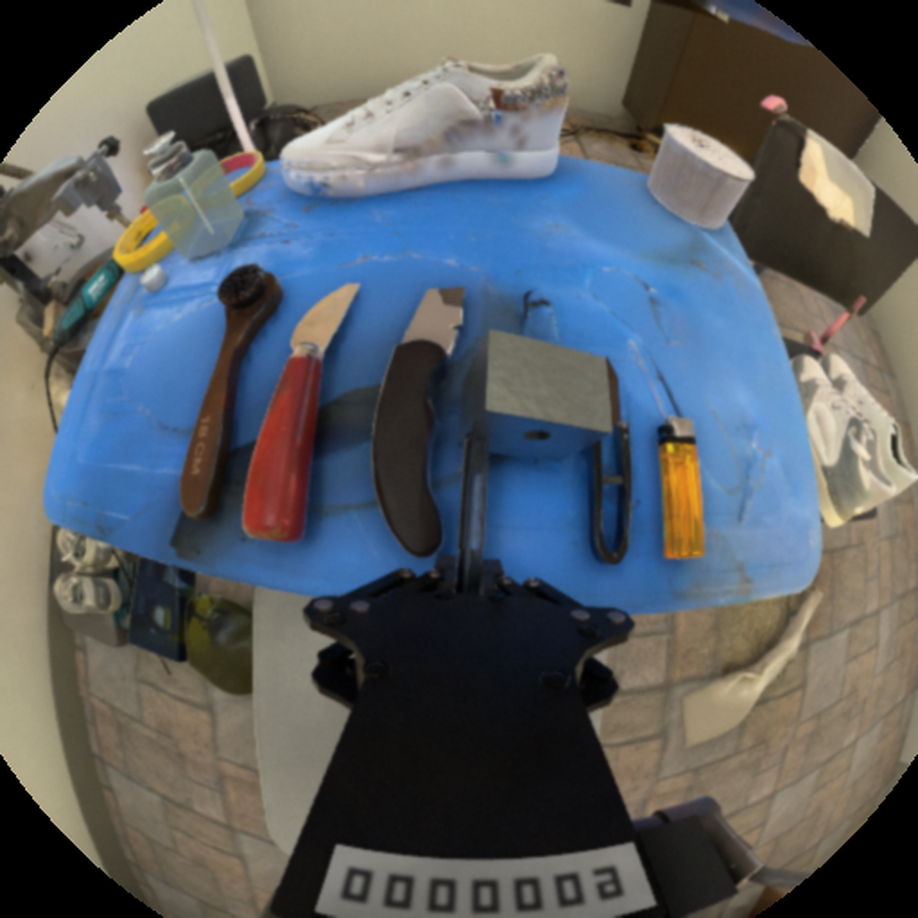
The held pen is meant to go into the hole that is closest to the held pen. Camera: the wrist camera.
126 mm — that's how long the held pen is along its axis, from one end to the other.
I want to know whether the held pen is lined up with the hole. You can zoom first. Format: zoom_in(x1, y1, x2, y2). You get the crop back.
zoom_in(350, 330, 580, 560)
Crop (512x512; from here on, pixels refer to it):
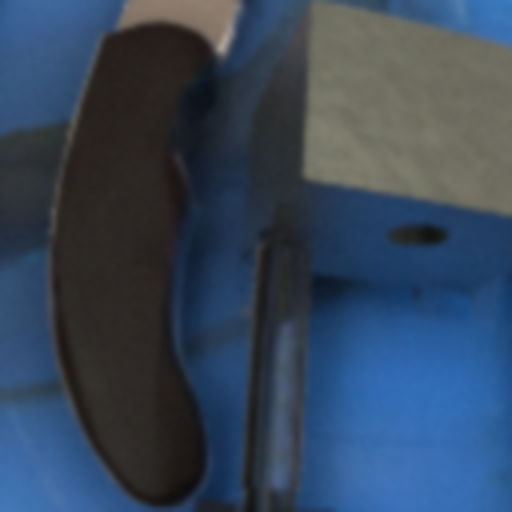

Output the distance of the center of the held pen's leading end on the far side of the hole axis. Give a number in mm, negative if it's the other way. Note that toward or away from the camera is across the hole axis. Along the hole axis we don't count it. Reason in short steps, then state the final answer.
Leading end at x=284, y=245, hole at x=418, y=236
Gap along the axis ≈ 1.3 mm
Pushed straight in, it lands at x=284, y=238
Its miss has a component of 7.9 px to the far side
Scale that way ≈ 1.73 px/mm
Offset = 7.9 / 1.73 = 4.6 mm
Final answer: 4.6

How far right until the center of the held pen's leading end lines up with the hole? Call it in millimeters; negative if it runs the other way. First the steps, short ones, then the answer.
Leading end at x=284, y=245, hole at x=418, y=236
Gap along the axis ≈ 1.3 mm
Pushed straight in, it lands at x=284, y=238
Its miss has a component of 133.5 px left
Scale that way ≈ 5.0 px/mm
Offset = 133.5 / 5.0 = 26.7 mm
Final answer: 26.7

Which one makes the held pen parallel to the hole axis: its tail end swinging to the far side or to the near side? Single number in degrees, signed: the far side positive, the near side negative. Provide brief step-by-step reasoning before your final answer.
If it were straight, the held pen would be seen about 71° from end-on
It's seen about 71° from end-on
Its tail end leans 71 - 71 = 0°
Final answer: 0

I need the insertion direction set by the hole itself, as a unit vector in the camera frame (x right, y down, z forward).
[0.07, -0.96, 0.28]

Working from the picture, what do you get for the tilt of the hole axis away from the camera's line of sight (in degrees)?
70°

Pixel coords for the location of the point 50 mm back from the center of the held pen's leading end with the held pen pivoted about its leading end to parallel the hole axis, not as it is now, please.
x=267, y=494
